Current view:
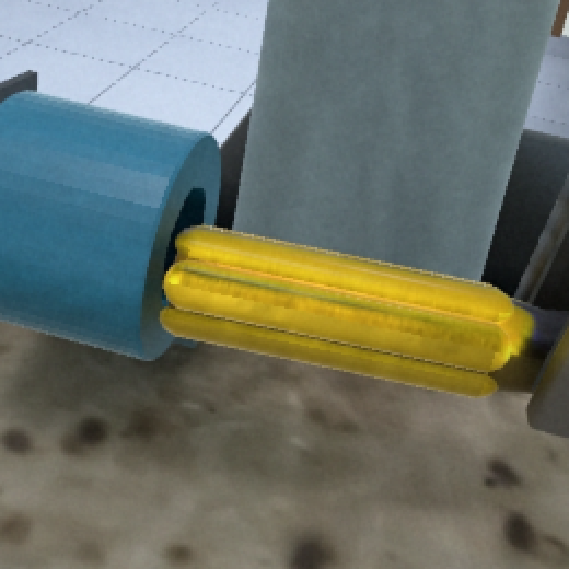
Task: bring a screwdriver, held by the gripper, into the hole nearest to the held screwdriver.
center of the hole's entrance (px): (184, 246)
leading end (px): (172, 275)
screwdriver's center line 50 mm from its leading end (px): (502, 345)
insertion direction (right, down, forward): [-0.97, -0.23, 0.11]
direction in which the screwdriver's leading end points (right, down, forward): [-0.98, -0.21, 0.00]
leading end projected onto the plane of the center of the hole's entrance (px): (162, 272)
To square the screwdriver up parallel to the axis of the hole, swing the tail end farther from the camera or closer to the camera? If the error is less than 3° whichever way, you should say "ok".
closer
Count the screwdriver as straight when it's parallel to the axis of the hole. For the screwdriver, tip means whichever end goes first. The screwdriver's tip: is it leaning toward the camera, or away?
toward
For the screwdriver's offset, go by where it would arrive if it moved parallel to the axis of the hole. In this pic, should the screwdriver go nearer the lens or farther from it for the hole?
Farther
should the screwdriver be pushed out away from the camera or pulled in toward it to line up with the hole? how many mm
pushed out away from the camera, 9 mm
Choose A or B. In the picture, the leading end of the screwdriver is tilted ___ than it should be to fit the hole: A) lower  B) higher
A
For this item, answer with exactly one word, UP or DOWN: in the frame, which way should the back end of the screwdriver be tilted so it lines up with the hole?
DOWN
